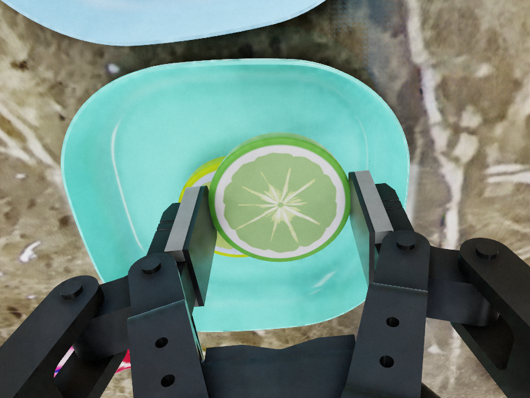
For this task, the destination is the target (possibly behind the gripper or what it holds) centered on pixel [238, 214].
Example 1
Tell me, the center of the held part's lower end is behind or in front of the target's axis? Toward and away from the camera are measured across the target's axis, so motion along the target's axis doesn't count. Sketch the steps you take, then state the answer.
Leading end at (279,194), target at (238,214)
Gap along the axis ≈ 20.8 mm
Pushed straight on, it lands at (278,165)
Its miss has a component of 49.5 px toward the viewer
Scale that way ≈ 1.98 px/mm
Offset = 49.5 / 1.98 = 25.0 mm
Answer: In front
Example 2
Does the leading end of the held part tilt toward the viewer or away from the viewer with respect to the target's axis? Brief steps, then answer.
If it were straight, the held part would be seen about 34° from end-on
It's seen about 29° from end-on
Its back end leans 34 - 29 = 5° toward the viewer, so its leading end points away from the viewer
Answer: Away
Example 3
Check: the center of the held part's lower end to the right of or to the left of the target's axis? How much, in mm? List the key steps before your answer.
Leading end at (279,194), target at (238,214)
Gap along the axis ≈ 20.8 mm
Pushed straight on, it lands at (278,165)
Its miss has a component of 39.3 px to the right
Scale that way ≈ 2.38 px/mm
Offset = 39.3 / 2.38 = 16.5 mm
Answer: Right, 16.5 mm
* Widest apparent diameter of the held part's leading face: 133 px
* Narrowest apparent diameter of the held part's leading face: 116 px
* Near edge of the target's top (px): (237,162)
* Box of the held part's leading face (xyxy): [213, 130, 345, 248]
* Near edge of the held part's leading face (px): (282,131)
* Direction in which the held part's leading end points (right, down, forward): [-0.05, -0.49, 0.87]
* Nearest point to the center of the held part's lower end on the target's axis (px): (235,245)
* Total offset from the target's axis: 30.0 mm
